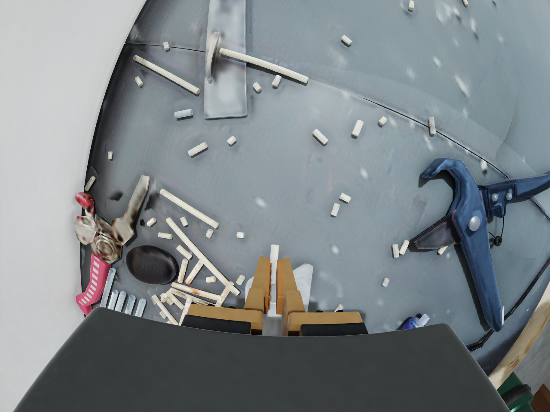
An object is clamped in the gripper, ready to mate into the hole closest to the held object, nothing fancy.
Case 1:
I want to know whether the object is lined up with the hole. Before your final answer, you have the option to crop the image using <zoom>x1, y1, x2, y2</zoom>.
<zoom>220, 220, 320, 320</zoom>
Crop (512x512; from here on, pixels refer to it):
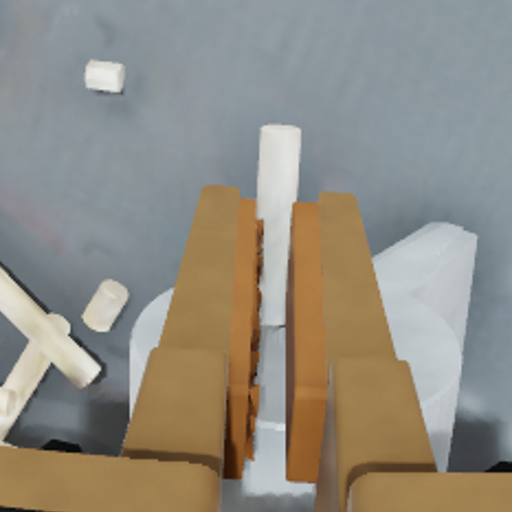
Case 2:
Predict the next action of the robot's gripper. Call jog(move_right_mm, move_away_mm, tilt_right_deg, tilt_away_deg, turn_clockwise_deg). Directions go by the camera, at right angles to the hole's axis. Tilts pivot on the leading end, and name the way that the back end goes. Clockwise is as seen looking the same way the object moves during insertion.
jog(3.5, -2.2, 0, -11, 0)
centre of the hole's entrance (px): (297, 337)
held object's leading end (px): (269, 320)
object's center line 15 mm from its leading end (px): (276, 199)
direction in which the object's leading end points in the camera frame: [-0.06, 1.00, -0.02]
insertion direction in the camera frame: [-0.06, 0.98, 0.17]
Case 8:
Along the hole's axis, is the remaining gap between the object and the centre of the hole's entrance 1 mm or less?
yes
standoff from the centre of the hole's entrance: 0.9 mm
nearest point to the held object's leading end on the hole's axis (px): (297, 331)
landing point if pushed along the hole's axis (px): (268, 327)
